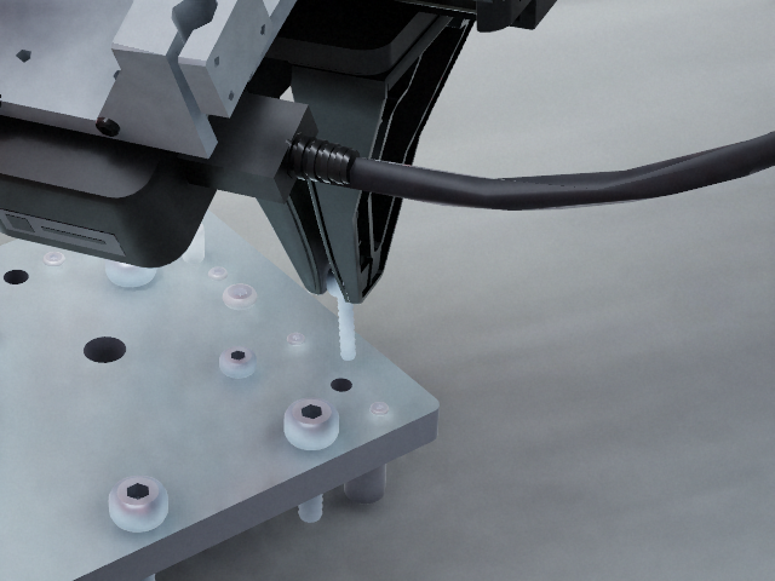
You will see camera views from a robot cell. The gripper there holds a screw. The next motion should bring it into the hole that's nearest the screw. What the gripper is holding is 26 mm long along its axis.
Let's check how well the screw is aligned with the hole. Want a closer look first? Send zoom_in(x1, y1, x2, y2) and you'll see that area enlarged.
zoom_in(300, 280, 430, 410)
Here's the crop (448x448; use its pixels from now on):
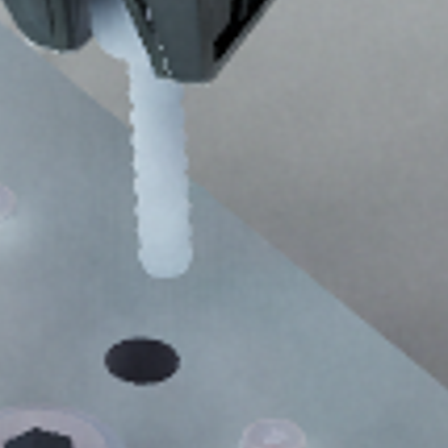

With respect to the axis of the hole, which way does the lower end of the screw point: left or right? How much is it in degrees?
right, 4 deg

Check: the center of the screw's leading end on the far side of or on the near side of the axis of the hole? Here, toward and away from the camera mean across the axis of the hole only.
far side

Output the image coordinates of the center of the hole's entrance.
(142, 361)

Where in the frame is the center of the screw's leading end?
(166, 264)

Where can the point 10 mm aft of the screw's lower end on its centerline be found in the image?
(159, 144)

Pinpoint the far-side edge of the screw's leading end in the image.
(166, 248)

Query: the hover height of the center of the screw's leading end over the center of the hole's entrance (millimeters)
2 mm

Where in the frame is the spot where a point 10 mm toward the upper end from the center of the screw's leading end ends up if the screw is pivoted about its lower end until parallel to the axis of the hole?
(169, 147)

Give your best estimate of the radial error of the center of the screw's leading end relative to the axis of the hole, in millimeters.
8 mm
